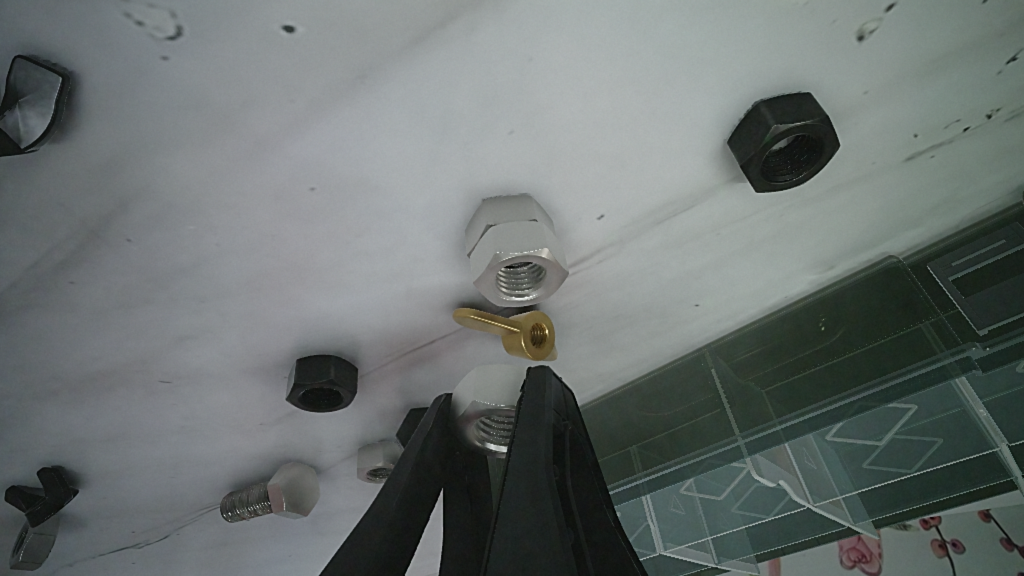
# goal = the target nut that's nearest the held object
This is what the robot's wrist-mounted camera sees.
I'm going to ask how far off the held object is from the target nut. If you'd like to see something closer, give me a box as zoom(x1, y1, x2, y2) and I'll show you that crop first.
zoom(340, 190, 650, 500)
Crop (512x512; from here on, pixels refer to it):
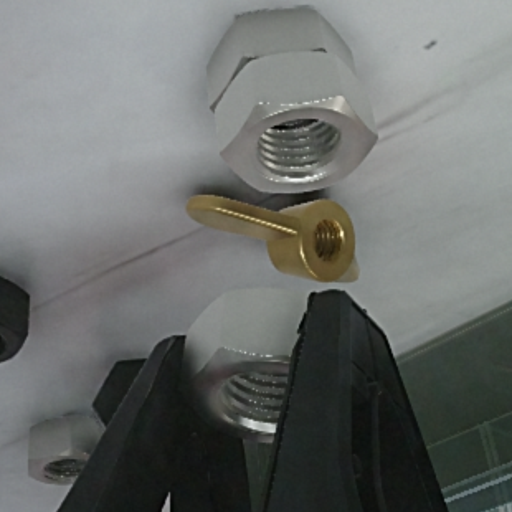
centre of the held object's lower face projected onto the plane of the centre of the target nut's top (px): (253,180)
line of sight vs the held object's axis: 55°
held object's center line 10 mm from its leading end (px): (269,391)

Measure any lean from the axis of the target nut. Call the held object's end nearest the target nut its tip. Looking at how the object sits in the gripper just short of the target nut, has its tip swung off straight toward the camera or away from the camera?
Its tip has swung 8° away from the camera.
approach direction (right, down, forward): [-0.13, -0.78, 0.62]
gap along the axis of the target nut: 0.0293 m
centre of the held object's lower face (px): (274,333)

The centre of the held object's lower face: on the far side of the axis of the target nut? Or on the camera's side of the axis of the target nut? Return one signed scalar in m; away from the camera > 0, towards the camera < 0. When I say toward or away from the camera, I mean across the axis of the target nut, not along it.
0.0054

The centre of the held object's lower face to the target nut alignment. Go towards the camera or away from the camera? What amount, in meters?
towards, 0.0054 m
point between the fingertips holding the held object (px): (267,343)
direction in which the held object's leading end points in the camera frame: [0.06, -0.71, 0.70]
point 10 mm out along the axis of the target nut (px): (310,201)
